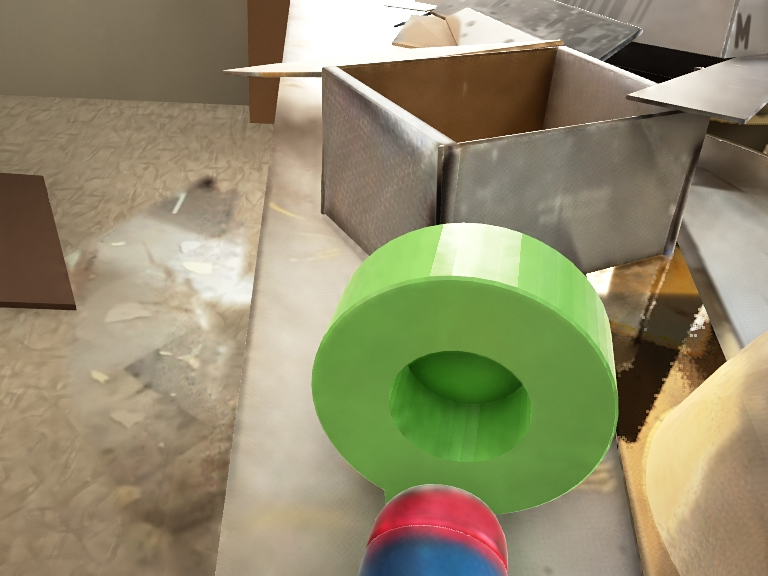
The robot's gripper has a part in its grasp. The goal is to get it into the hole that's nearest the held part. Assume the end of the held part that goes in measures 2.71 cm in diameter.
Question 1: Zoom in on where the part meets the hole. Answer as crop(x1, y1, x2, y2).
crop(340, 256, 660, 576)
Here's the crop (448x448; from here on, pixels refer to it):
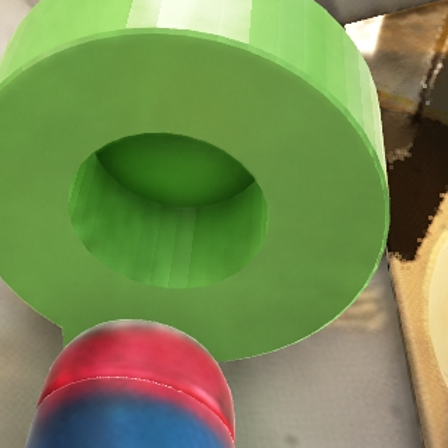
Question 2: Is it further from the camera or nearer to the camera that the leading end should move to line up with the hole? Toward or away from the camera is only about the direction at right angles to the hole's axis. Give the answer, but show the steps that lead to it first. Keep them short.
Leading end at [143, 365], hole at [166, 214]
Gap along the axis ≈ 29.9 mm
Pushed straight in, it lands at [166, 222]
Its miss has a component of 8.1 px further from the camera
Scale that way ≈ 4.73 px/mm
Offset = 8.1 / 4.73 = 1.7 mm
=> Nearer
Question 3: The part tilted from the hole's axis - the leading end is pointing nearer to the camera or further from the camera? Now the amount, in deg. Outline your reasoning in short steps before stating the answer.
If it were straight, the part would be seen about 49° from end-on
It's seen about 52° from end-on
Its rear end leans 52 - 49 = 3° further from the camera, so its leading end points nearer to the camera
=> Nearer, 3°
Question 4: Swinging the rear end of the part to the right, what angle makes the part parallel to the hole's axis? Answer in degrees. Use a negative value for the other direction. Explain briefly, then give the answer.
Leading end at [143, 365]
10 mm back along its center line: [134, 427]
If it were straight, that would be at [133, 424]
The difference has a component of 1.4 px to the right
At about 7.73 px/mm, that's 1.4 / 7.73 = 0.2 mm
Its rear end leans asin(0.2 / 10) = 1° that way, so its leading end points to the left
=> -1
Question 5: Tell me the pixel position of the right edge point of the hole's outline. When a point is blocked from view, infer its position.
[267, 232]
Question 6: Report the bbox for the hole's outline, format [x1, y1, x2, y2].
[68, 132, 268, 288]
